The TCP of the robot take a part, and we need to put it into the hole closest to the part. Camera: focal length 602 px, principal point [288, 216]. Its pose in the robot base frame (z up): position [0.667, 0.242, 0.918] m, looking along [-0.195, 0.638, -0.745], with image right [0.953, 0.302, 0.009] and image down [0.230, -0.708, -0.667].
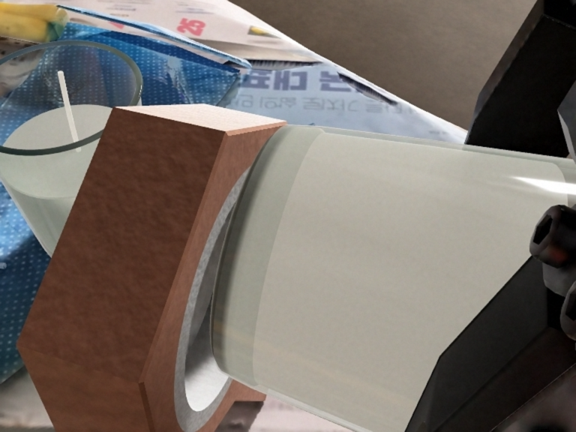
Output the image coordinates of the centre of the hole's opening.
[234, 294]
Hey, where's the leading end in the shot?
[255, 247]
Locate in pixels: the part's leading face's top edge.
[288, 128]
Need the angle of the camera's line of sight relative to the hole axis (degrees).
76 degrees
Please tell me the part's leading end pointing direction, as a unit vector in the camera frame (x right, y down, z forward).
[-0.95, -0.24, 0.19]
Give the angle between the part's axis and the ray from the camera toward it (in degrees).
77 degrees
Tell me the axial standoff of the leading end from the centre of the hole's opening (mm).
9.3 mm
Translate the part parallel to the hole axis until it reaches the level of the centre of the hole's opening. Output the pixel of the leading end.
[214, 236]
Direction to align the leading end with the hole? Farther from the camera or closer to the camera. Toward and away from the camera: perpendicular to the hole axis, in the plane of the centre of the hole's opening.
Farther
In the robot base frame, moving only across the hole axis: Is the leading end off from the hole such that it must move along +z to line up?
No
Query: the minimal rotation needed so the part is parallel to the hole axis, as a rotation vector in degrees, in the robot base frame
[0, -1, 0]
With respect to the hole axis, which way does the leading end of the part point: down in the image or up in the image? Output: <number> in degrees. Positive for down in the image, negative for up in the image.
0
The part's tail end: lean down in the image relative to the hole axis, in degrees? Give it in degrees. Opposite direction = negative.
0
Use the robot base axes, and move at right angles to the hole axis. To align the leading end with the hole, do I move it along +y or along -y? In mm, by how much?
+y, 6.7 mm
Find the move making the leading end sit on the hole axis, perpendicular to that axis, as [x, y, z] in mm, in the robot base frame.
[0.0, 6.7, -31.0]
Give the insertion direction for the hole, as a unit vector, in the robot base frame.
[-1.00, 0.00, 0.00]
